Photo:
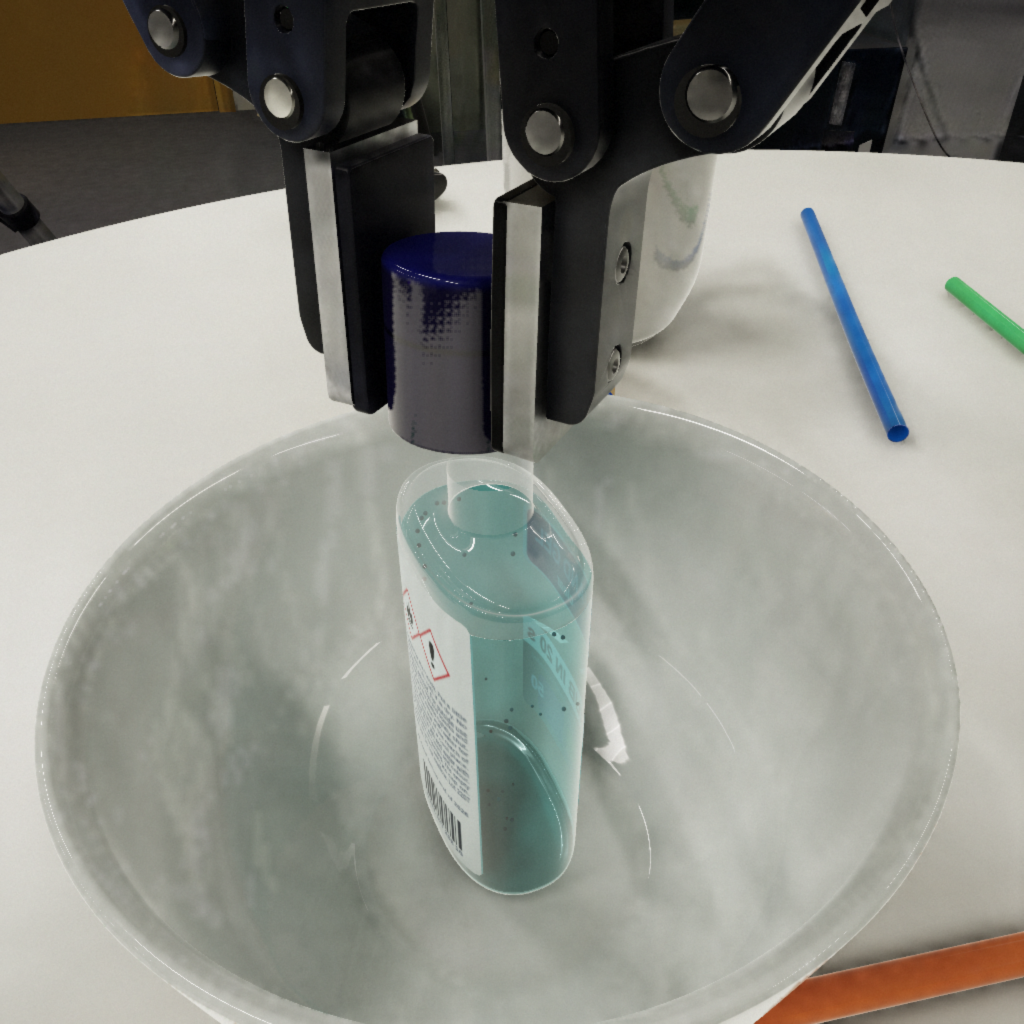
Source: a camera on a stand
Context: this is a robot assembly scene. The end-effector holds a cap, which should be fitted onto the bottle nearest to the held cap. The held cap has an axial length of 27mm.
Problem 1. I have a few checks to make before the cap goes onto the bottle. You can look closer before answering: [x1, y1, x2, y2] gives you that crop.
[60, 140, 630, 710]
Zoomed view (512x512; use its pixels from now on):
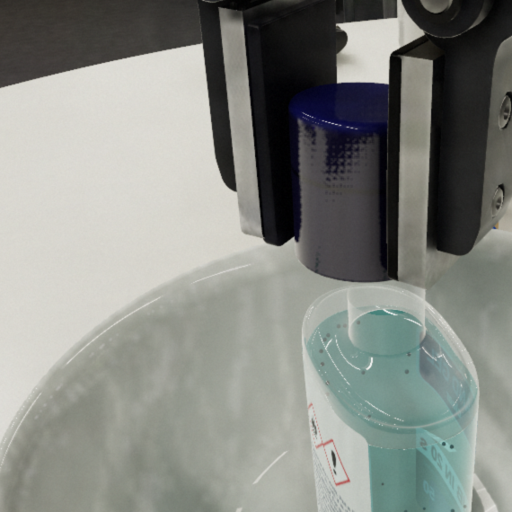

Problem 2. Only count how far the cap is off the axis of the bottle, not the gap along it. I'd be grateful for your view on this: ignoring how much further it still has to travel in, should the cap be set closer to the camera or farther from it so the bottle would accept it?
farther

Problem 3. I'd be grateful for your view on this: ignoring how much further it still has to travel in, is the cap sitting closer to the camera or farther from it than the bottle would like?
closer

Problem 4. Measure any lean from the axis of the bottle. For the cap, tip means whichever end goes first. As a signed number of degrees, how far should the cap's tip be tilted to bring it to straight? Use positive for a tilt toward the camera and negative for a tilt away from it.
-5°

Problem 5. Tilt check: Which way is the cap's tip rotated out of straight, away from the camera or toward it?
The tip is rotated 5° toward the camera.

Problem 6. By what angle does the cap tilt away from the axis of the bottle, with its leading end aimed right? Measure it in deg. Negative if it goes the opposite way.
-3

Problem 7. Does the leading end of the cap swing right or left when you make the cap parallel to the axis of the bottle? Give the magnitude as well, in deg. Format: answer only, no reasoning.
3° right

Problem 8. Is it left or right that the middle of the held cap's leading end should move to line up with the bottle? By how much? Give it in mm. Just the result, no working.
4 mm right
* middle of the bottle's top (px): (385, 331)
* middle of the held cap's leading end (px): (363, 251)
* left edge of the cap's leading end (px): (295, 250)
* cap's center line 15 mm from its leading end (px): (364, 170)
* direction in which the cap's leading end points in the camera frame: [-0.04, 0.85, 0.52]
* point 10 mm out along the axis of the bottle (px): (384, 289)
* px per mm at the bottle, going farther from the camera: 3.0
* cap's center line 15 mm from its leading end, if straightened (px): (359, 173)
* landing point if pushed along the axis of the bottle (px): (367, 351)
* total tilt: 6°
